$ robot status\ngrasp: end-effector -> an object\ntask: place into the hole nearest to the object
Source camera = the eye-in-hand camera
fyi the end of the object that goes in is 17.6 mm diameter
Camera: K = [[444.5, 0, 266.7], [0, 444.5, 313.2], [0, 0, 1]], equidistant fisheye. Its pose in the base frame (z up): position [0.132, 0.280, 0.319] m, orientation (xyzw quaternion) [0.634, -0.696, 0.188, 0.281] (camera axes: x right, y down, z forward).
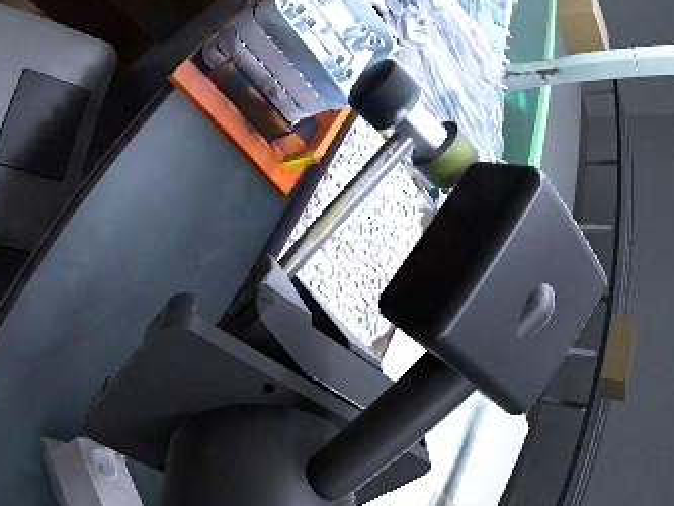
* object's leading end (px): (120, 455)
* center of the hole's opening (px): (104, 462)
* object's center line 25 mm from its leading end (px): (137, 435)
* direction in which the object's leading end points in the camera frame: [-0.63, 0.67, 0.40]
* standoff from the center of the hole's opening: 14.2 mm
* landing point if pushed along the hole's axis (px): (105, 463)
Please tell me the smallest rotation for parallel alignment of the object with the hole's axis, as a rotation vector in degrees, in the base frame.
[14, -4, -17]
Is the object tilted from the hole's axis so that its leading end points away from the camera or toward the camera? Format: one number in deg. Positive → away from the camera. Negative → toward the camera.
20
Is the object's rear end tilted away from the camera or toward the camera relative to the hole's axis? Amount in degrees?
20 deg toward
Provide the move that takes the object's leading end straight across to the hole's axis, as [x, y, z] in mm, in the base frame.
[0.5, -0.1, -0.5]
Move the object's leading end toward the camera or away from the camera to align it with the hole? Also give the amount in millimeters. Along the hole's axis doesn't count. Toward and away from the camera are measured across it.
Hard to tell from this view: probably between 7.0 mm toward and 4.0 mm away. A closer look or another angle would help.
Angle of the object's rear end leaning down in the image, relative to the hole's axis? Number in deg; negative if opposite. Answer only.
-12
